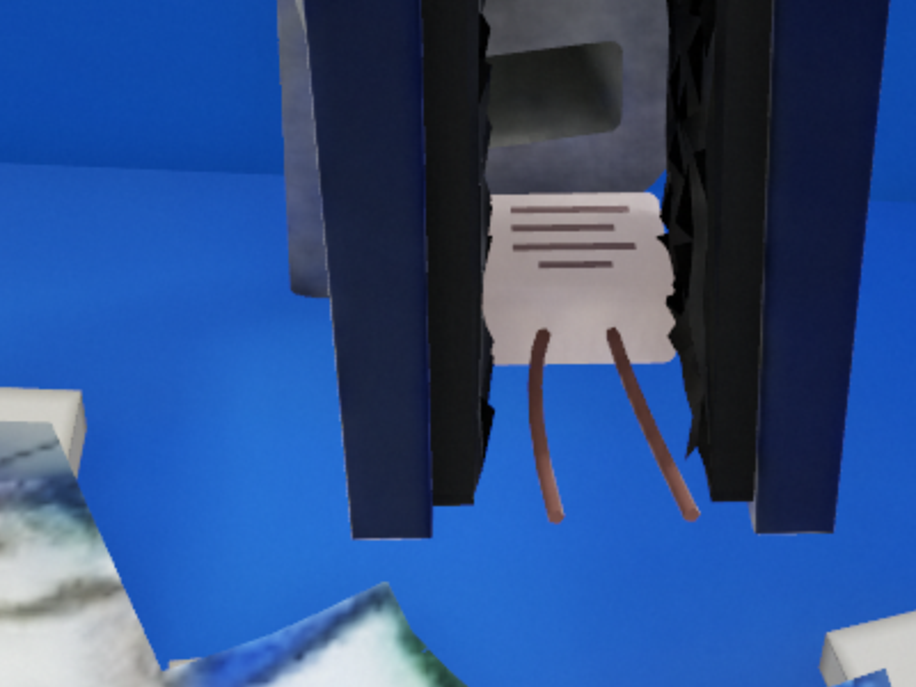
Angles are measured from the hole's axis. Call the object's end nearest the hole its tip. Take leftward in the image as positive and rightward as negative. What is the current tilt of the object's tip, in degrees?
-6°

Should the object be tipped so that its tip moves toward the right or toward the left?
Its tip should move toward the left.

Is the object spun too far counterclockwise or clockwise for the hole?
Clockwise

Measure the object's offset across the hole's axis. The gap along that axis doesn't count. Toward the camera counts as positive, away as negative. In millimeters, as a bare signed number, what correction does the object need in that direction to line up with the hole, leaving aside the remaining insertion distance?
2

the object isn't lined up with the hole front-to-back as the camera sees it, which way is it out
back, away from the camera

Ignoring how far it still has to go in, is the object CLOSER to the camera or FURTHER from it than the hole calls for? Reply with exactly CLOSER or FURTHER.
FURTHER

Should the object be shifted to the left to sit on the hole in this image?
No

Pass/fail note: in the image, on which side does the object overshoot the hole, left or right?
Left

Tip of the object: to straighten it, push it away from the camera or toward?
Toward

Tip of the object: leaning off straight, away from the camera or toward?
Away
